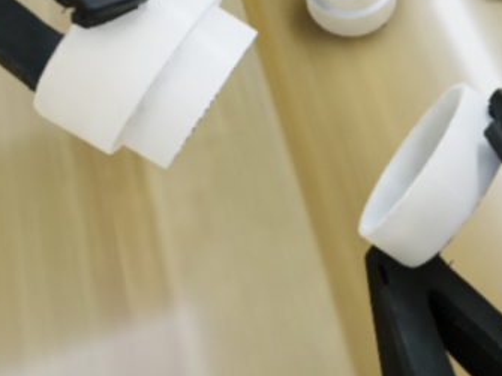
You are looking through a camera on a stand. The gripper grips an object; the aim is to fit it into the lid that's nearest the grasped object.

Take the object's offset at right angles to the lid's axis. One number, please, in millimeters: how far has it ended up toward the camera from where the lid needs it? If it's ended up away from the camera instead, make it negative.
-2.4 mm
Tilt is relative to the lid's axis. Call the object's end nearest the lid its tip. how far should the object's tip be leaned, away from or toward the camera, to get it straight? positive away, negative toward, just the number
-3°
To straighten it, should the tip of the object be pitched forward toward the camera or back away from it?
The tip should be pitched forward toward the camera.
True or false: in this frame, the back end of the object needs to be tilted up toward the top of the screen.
True
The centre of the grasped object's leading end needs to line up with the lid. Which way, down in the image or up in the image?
Up
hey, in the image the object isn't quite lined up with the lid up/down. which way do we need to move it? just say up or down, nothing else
up
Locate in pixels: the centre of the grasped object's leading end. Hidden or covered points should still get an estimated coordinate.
[213, 99]
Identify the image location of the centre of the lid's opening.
[410, 156]
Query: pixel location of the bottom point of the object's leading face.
[166, 168]
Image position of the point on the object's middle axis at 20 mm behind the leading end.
[114, 39]
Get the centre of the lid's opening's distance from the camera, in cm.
14.5 cm
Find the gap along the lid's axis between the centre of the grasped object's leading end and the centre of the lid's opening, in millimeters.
35.4 mm
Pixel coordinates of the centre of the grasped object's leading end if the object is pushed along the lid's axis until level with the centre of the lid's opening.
[372, 208]
